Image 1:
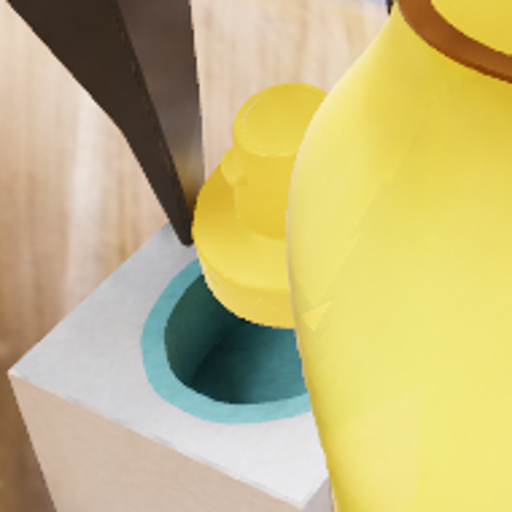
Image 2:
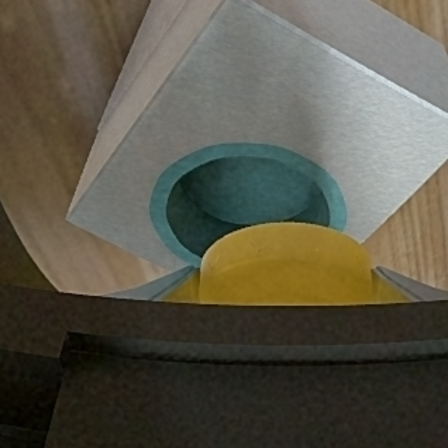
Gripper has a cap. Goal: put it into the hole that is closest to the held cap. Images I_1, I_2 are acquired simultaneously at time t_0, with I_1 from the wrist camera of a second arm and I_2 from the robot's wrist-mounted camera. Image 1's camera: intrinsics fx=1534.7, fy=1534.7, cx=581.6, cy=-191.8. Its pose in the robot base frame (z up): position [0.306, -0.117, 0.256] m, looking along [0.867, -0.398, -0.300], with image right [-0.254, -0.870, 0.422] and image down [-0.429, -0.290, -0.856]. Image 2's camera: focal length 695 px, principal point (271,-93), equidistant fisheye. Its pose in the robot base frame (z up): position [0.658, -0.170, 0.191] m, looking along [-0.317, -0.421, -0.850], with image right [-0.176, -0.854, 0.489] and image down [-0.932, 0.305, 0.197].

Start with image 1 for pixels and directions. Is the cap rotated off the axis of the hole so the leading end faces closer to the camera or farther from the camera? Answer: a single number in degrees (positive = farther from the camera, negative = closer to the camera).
7

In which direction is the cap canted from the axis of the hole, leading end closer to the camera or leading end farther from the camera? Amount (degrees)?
7° farther

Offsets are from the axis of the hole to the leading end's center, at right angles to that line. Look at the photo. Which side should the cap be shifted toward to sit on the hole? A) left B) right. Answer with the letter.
A

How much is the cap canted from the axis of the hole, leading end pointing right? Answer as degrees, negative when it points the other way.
1
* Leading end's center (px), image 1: (313,235)
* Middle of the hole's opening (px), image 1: (276,315)
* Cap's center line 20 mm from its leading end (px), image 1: (294,159)
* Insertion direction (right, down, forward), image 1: [0.08, 0.89, 0.46]
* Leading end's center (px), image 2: (286,272)
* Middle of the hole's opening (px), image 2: (247,217)
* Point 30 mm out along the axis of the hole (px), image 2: (241,306)
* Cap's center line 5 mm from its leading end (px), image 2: (286,289)
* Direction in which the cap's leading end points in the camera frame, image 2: [0.01, -0.43, 0.90]
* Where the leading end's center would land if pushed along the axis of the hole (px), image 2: (286,219)
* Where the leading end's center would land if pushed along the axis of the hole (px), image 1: (329,310)
